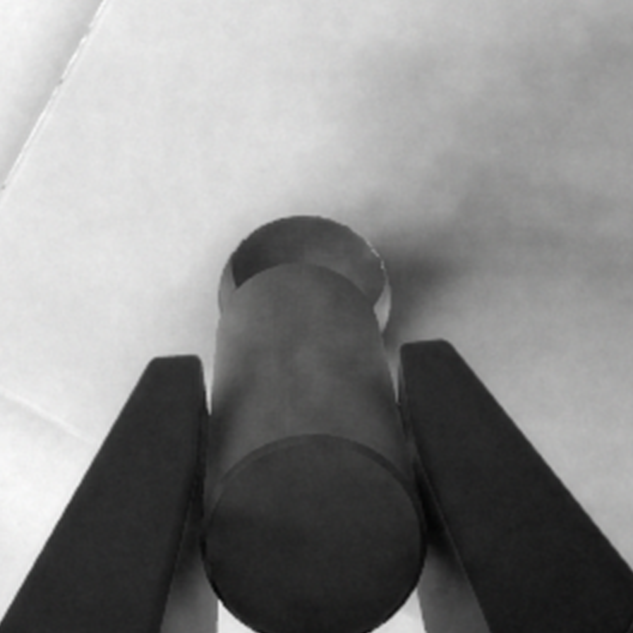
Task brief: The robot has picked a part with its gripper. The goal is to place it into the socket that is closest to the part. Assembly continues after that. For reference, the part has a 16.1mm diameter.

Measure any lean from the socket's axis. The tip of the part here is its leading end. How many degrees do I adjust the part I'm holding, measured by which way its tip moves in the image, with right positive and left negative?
4°
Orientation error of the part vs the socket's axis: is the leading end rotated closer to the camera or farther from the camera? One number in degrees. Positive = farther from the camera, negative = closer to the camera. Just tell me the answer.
1
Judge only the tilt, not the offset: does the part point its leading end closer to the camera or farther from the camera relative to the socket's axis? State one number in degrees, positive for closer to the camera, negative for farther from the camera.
-1
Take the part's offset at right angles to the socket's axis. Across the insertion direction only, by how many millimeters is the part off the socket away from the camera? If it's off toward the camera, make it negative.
+3 mm
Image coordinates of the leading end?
(298, 341)
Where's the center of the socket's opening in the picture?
(304, 298)
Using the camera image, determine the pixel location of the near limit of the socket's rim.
(315, 217)
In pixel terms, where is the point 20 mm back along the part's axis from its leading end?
(303, 409)
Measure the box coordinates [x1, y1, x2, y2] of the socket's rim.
[220, 217, 389, 378]
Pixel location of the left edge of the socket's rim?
(220, 287)
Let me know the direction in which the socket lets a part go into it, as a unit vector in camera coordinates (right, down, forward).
[0.08, -0.23, 0.97]
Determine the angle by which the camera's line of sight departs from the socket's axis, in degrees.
17
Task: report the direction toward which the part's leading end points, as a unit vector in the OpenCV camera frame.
[0.01, -0.22, 0.98]
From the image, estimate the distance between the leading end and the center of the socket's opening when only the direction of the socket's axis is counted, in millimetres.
4
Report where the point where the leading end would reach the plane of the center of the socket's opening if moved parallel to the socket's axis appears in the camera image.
(299, 329)
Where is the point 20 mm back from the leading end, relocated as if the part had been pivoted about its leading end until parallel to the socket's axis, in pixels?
(288, 412)
